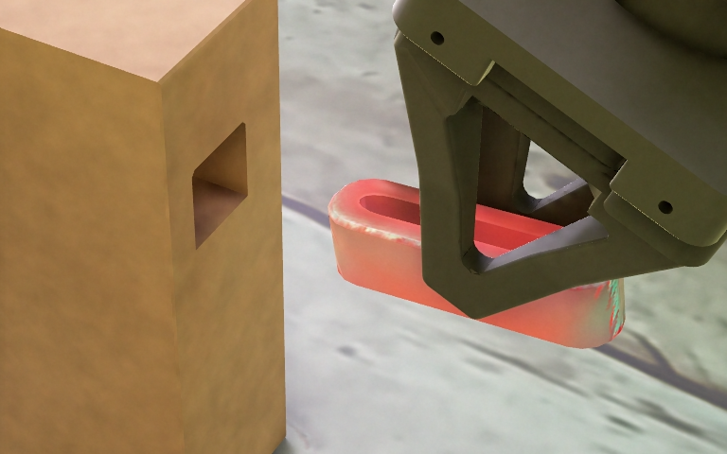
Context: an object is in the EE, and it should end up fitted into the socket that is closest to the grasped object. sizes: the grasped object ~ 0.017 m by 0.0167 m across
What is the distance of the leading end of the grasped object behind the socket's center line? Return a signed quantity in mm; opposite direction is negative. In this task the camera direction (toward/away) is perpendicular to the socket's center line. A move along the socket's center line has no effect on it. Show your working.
Leading end at [338, 222], socket at [220, 184]
Gap along the axis ≈ 29.7 mm
Pushed straight in, it lands at [220, 179]
Its miss has a component of 2.4 px toward the viewer
Scale that way ≈ 1.97 px/mm
Offset = 2.4 / 1.97 = 1.2 mm
Answer: -1.2
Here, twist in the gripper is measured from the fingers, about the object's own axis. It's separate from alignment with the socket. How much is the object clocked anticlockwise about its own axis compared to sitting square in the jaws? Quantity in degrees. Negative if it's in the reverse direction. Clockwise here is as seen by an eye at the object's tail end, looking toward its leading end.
4
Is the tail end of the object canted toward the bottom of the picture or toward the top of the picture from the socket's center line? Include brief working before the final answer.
Leading end at [338, 222]
50 mm back along its center line: [549, 280]
If it were straight, that would be at [550, 298]
The difference has a component of 16.7 px toward the top of the picture
At about 4.89 px/mm, that's 16.7 / 4.89 = 3.4 mm
Its tail end leans asin(3.4 / 50) = 4° that way, so its leading end points toward the bottom of the picture
Answer: up
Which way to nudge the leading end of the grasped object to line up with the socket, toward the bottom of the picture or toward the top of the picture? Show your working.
Leading end at [338, 222], socket at [220, 184]
Gap along the axis ≈ 29.7 mm
Pushed straight in, it lands at [220, 179]
Its miss has a component of 4.9 px toward the top of the picture
Scale that way ≈ 4.55 px/mm
Offset = 4.9 / 4.55 = 1.1 mm
Answer: down
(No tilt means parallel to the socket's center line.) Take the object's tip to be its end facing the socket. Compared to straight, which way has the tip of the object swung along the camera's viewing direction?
Away from the camera
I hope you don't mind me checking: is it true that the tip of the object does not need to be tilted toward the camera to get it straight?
No
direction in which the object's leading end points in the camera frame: [-0.86, -0.24, 0.45]
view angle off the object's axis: 63 deg
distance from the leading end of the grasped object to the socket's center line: 1.6 mm
